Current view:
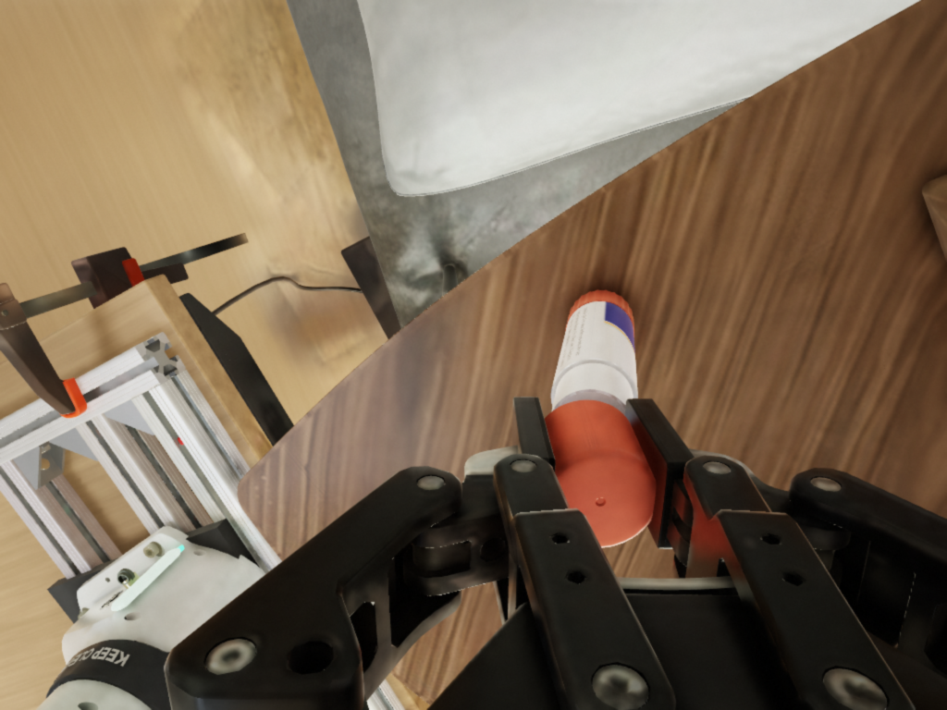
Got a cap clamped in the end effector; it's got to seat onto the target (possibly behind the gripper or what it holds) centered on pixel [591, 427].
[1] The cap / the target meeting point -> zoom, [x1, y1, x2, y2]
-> [470, 340, 680, 550]
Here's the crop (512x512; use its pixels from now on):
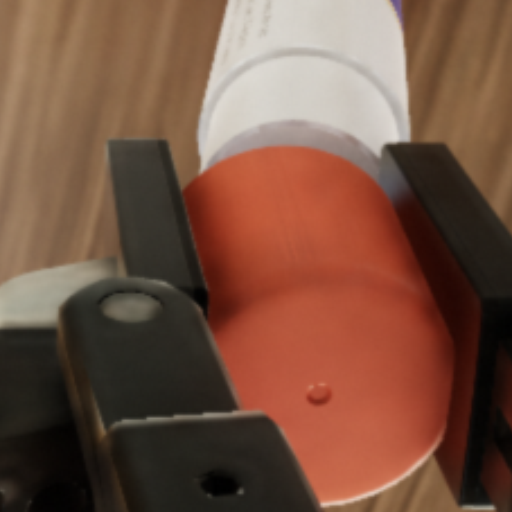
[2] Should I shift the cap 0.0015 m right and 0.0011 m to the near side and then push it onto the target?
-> No. Swing the cap's back end 11.1° left, pivoting on its leading end. Then make that move, and push it straight on.
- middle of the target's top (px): (295, 213)
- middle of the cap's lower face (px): (278, 255)
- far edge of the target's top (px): (287, 302)
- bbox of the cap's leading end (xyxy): [155, 144, 402, 360]
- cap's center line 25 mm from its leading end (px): (317, 390)
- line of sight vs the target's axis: 27.4°
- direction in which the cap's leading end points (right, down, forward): [0.02, -0.37, 0.93]
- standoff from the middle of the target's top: 0.0082 m
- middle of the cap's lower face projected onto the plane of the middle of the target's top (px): (281, 220)
